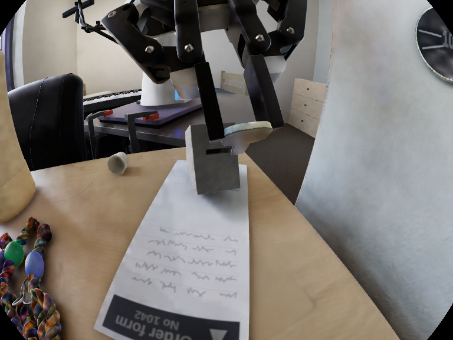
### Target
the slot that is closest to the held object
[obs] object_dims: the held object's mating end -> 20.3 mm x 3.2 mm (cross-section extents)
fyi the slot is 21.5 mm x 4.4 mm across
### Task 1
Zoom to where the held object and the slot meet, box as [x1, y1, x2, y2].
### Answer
[160, 90, 320, 250]
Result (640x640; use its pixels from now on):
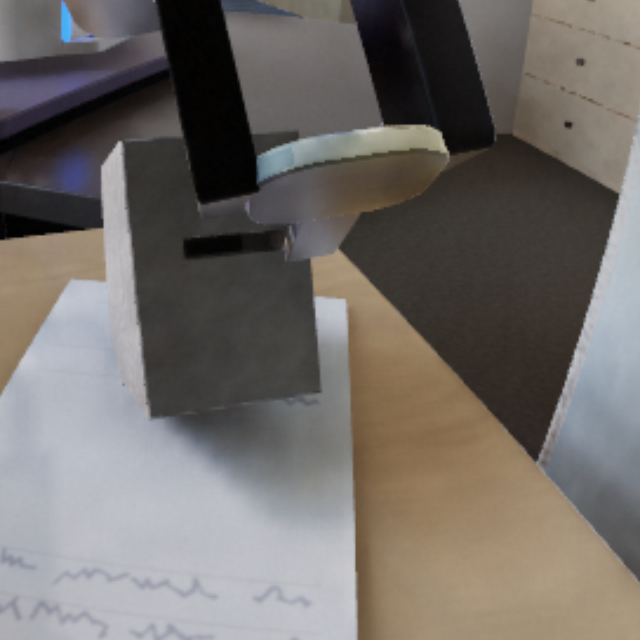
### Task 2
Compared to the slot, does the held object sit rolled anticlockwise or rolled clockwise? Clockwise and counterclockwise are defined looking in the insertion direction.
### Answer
Anticlockwise
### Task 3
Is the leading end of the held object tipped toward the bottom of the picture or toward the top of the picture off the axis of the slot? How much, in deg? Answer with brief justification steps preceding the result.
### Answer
Leading end at (308, 249)
50 mm back along its center line: (351, 155)
If it were straight, that would be at (473, 248)
The difference has a component of 94.6 px toward the top of the picture
At about 9.3 px/mm, that's 94.6 / 9.3 = 10.2 mm
Its tail end leans asin(10.2 / 50) = 12° that way, so its leading end points toward the bottom of the picture
Final answer: Down, 12°
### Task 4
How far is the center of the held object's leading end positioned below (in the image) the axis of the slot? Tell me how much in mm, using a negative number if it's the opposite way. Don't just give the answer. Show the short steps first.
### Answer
Leading end at (308, 249), slot at (234, 244)
Gap along the axis ≈ 27.1 mm
Pushed straight in, it lands at (261, 250)
Its miss has a component of 7.7 px toward the bottom of the picture
Scale that way ≈ 4.83 px/mm
Offset = 7.7 / 4.83 = 1.6 mm
Final answer: 1.6
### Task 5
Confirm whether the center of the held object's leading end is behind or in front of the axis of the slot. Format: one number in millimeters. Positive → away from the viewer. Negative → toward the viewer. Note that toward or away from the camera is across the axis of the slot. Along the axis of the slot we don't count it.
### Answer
5.7
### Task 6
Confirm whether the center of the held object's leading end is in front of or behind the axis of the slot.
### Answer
Behind
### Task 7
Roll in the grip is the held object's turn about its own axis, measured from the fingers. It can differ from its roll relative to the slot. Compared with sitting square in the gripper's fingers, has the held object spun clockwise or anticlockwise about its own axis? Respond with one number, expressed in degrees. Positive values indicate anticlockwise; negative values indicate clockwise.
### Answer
-3
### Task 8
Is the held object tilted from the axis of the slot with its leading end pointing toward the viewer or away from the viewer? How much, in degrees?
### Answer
Away, 16°
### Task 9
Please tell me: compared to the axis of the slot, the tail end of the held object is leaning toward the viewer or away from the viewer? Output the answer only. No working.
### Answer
Toward
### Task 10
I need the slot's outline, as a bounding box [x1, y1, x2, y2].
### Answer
[182, 229, 285, 259]
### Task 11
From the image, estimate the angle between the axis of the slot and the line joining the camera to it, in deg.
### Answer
15°
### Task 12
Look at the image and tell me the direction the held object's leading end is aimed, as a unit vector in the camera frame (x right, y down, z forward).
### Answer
[-0.03, 0.10, 0.99]
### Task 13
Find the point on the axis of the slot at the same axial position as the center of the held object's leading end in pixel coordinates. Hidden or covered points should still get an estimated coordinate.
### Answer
(277, 241)
